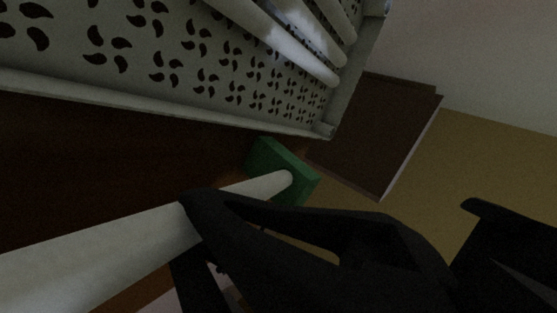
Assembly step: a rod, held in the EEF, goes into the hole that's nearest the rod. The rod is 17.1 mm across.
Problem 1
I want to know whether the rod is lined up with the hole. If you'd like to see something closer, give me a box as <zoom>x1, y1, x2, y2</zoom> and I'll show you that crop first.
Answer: <zoom>220, 120, 320, 220</zoom>
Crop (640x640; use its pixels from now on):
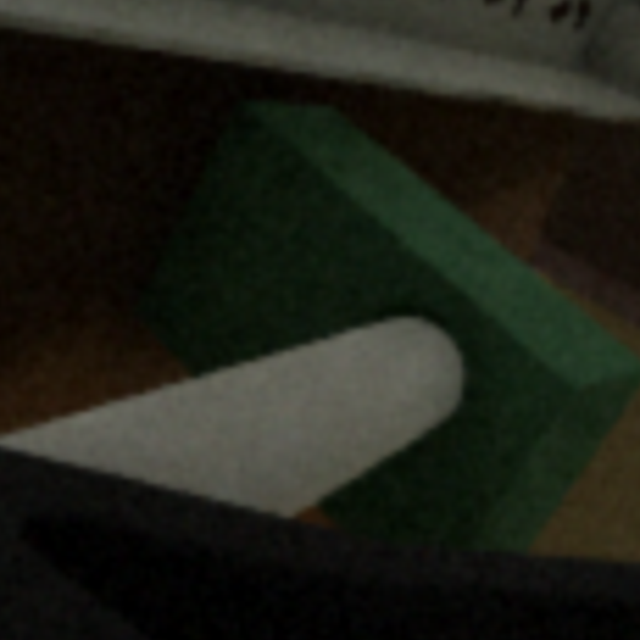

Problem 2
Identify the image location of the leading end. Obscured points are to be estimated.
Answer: (408, 374)

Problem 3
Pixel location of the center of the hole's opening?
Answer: (409, 361)

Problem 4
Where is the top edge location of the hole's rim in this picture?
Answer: (399, 303)

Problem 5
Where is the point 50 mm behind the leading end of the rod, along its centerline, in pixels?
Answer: (277, 434)

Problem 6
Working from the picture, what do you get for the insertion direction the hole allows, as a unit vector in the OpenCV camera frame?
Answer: [0.59, -0.02, 0.81]

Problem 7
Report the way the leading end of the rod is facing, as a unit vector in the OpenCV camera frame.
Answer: [0.32, -0.03, 0.95]

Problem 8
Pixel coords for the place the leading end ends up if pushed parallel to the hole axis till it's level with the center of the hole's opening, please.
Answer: (427, 370)

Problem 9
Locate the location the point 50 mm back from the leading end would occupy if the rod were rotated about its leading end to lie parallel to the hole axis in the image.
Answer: (167, 419)

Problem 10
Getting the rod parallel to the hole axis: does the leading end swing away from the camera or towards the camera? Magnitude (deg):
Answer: towards, 17°

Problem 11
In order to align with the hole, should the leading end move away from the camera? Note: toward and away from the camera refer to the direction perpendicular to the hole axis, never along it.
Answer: yes

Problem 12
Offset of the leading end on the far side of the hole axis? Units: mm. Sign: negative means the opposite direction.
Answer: -3.0

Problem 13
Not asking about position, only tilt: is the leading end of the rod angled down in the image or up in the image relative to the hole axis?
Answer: up
